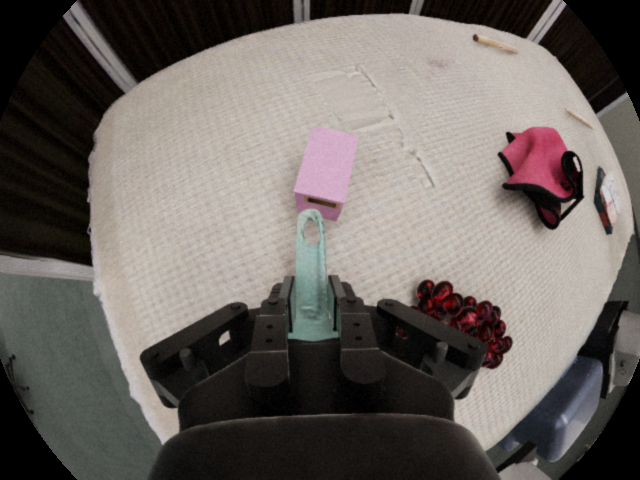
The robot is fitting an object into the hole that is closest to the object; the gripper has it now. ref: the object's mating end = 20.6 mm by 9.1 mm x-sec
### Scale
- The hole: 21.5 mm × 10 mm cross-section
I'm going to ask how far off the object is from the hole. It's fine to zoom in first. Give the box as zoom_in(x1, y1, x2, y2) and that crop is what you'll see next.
zoom_in(240, 160, 370, 290)
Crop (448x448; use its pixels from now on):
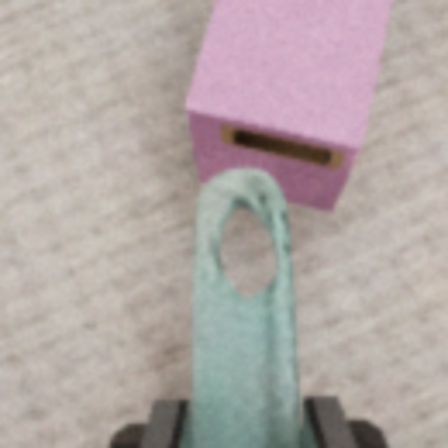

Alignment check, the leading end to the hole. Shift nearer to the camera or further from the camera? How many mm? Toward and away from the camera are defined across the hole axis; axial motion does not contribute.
Unclear from this view: probably between 5.0 mm nearer and 5.0 mm further. I'd look again from closer, or from another side.

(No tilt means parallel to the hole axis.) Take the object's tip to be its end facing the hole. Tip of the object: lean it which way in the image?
Right

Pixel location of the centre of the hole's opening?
(281, 147)

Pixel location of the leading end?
(241, 171)

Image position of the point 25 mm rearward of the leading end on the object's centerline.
(244, 291)

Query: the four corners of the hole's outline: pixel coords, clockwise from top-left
(232, 128), (332, 151), (327, 165), (232, 143)

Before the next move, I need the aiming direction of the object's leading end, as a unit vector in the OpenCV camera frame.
[-0.03, -0.99, 0.15]

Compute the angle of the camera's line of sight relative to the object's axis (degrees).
74

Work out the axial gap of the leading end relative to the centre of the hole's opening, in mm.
8.3

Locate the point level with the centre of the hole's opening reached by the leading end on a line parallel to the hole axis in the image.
(251, 134)
